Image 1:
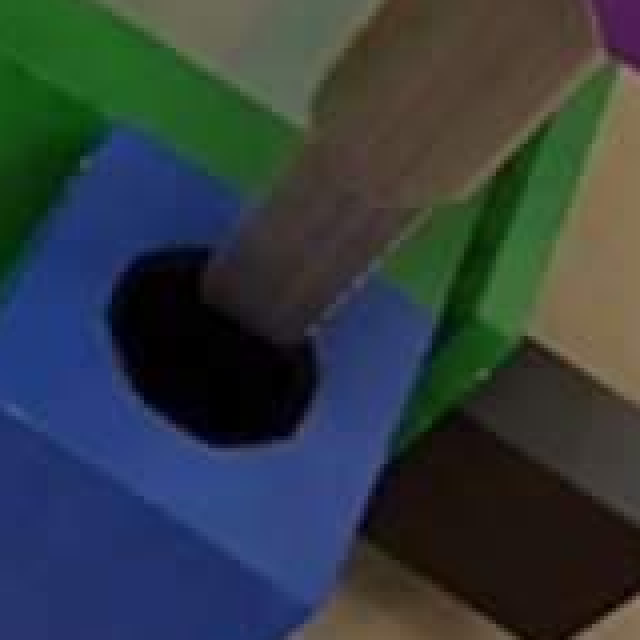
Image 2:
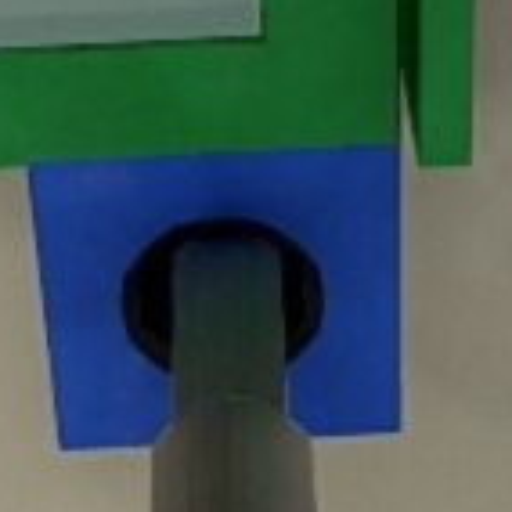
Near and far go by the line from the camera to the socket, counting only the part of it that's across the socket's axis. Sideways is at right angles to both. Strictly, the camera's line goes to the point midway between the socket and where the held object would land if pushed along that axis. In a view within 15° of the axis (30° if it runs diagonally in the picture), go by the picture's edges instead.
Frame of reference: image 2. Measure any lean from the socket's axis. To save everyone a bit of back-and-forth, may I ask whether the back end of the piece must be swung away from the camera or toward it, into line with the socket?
Toward

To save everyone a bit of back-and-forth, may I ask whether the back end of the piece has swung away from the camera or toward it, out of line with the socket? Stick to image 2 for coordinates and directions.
Away

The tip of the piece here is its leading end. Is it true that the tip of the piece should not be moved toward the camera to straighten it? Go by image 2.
Yes

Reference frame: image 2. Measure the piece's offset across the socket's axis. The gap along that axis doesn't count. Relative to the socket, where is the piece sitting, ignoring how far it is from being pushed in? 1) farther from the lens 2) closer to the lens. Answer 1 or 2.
2

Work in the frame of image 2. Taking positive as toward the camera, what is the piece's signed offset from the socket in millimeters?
+4 mm
